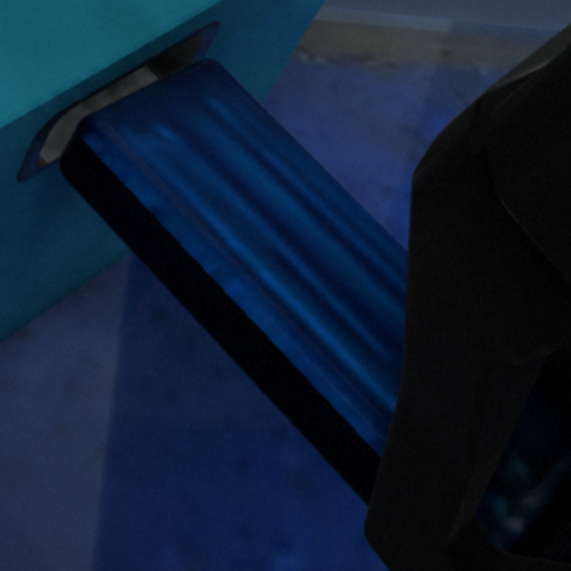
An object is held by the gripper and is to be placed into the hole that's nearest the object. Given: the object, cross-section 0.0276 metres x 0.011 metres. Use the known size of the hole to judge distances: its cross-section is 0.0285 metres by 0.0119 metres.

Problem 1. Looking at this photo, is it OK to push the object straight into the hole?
No. Twist the object 7° anticlockwise, as seen from its back end. Then guide it straight in.

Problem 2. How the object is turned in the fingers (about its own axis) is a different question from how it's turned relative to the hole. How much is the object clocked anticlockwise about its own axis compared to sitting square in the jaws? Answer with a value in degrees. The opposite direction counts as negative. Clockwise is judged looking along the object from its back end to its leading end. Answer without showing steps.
-10

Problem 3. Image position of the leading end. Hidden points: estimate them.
(130,104)

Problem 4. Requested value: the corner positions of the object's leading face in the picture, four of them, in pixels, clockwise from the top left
(75,113), (210,45), (179,95), (45,166)

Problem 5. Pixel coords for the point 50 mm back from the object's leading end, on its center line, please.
(411,395)

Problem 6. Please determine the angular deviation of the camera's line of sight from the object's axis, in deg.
73°

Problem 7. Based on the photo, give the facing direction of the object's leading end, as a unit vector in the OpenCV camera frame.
[-0.67, -0.67, 0.32]

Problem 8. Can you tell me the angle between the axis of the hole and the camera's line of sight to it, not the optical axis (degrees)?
73°

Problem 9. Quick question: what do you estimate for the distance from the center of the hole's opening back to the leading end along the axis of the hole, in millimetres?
1 mm

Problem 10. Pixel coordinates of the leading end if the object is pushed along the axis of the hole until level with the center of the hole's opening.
(124,97)

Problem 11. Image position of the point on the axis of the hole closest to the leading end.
(128,106)

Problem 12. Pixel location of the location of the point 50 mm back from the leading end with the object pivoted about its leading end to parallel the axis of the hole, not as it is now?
(413,394)
